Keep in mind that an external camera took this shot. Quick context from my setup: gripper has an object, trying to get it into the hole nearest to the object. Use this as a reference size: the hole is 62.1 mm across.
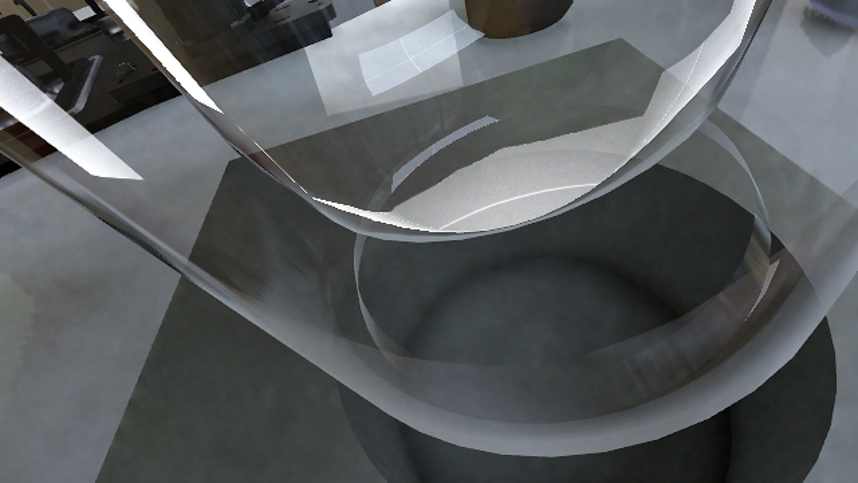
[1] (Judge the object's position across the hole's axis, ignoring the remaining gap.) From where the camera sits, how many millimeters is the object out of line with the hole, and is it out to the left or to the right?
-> 0.9 mm, to the left
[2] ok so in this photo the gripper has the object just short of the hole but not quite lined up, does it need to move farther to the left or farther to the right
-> farther to the right
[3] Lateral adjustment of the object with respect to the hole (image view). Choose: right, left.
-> Right
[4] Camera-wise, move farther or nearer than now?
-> Nearer
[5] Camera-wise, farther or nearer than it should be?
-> Farther
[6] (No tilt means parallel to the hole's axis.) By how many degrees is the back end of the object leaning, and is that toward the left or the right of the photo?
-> 7°, toward the left.
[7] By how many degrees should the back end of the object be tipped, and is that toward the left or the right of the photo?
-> 7°, toward the right.
